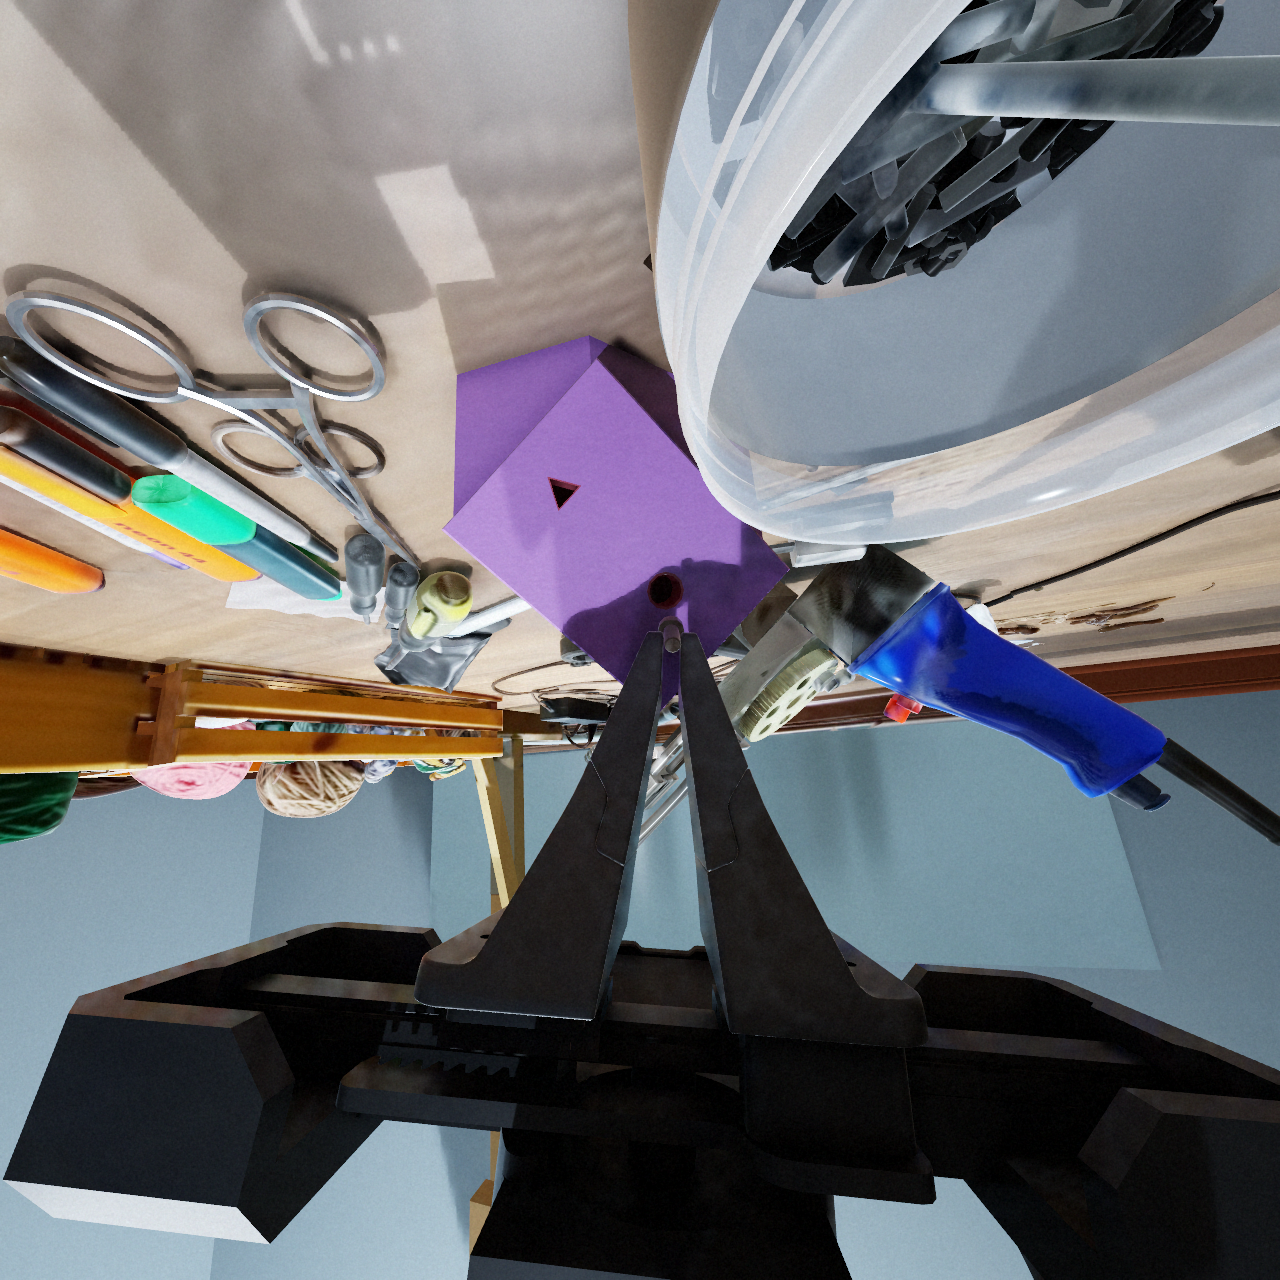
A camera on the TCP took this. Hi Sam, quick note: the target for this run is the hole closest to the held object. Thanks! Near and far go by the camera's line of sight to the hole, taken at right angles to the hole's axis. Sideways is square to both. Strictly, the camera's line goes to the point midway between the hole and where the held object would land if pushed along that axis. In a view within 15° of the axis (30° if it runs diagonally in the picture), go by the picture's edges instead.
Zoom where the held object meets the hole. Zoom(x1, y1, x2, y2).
zoom(570, 550, 730, 710)
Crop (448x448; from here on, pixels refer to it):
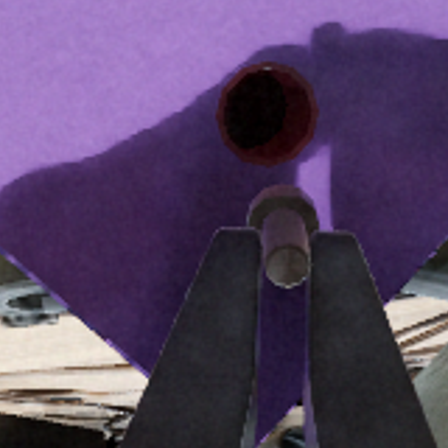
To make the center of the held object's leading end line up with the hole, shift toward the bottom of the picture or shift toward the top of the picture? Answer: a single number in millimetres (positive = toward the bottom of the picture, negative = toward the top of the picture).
-8.6
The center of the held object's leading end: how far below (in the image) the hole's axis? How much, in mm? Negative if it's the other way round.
8.6
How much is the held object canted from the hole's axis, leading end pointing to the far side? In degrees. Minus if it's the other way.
9
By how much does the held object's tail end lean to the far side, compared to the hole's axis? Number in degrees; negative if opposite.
-9
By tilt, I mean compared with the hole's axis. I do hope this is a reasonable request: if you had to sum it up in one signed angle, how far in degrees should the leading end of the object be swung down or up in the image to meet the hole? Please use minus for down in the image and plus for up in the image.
-11°
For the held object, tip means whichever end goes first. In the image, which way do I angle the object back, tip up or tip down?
Tip down
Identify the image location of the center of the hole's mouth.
[267, 114]
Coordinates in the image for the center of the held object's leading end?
[282, 216]
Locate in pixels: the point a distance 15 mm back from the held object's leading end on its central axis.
[287, 261]
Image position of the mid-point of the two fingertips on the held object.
[293, 240]
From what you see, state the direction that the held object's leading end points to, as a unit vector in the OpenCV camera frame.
[0.03, -0.28, 0.96]
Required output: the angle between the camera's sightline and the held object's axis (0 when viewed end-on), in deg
15°
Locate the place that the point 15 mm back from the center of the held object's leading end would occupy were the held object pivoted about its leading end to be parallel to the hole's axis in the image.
[327, 243]
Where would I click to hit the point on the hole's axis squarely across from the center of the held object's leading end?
[295, 123]
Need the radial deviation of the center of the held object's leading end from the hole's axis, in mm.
9.0 mm
